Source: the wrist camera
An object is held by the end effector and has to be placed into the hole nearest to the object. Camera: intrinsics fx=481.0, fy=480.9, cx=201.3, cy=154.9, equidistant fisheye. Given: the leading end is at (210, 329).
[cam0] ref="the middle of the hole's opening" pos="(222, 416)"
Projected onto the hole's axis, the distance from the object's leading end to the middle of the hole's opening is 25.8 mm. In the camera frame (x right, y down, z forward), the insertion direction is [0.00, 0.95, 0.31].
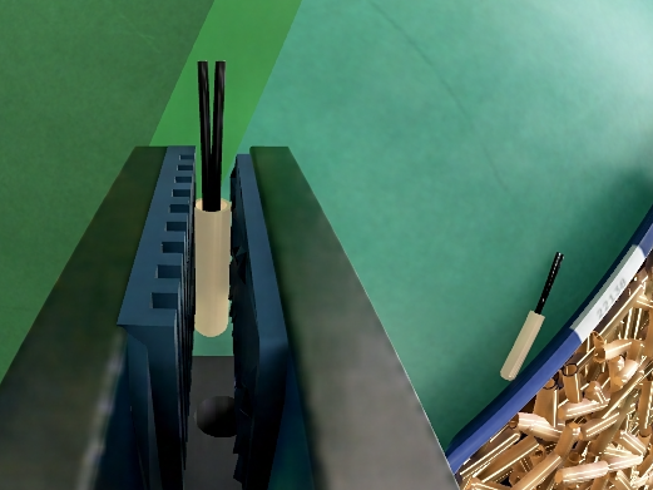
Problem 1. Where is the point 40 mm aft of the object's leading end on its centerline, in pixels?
(211, 88)

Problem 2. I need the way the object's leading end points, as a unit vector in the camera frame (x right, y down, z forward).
[0.00, 0.95, 0.31]

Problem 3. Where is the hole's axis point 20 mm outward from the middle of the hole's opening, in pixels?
(225, 343)

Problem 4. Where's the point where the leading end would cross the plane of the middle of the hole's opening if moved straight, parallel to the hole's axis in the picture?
(208, 427)

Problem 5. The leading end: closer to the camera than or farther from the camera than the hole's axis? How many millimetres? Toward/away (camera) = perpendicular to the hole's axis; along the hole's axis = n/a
Closer, 3 mm

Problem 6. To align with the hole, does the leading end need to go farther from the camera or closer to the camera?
Farther

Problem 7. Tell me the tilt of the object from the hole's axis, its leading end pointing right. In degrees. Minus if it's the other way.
+0.4

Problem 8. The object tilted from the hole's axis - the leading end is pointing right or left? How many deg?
Right, 0.4°

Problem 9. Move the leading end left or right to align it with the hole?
Right

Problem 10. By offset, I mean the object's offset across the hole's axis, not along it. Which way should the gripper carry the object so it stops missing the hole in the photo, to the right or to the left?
It should carry it to the right.
